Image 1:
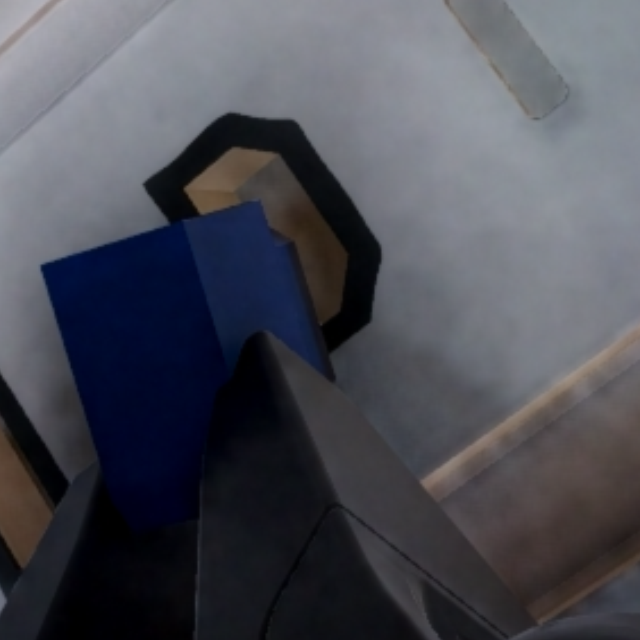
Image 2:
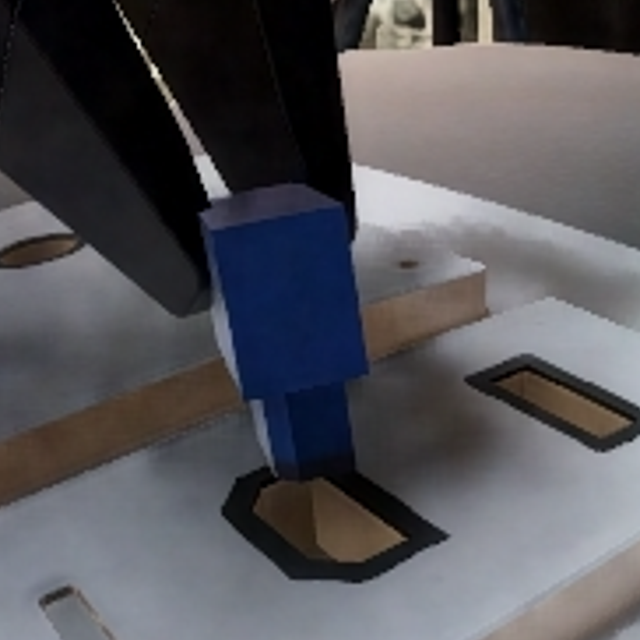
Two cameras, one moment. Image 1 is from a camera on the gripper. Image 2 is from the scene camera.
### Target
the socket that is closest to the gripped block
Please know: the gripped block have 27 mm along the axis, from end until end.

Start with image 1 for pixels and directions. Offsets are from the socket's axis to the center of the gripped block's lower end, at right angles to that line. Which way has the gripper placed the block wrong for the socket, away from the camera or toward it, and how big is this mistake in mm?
Toward the camera, 1.4 mm.

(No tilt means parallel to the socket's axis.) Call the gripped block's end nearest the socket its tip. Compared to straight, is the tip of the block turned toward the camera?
No

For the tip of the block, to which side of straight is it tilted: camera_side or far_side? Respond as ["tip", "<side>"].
["tip", "far_side"]

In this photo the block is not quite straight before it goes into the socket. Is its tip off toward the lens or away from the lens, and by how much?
Away from the lens, 4°

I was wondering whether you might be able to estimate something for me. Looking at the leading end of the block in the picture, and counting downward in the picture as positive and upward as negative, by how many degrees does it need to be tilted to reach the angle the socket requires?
+7°

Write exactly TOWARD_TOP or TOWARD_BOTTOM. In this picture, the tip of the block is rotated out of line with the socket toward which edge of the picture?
TOWARD_TOP

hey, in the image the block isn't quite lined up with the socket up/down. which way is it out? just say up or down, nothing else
down

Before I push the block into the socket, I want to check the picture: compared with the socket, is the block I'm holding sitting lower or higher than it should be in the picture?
lower
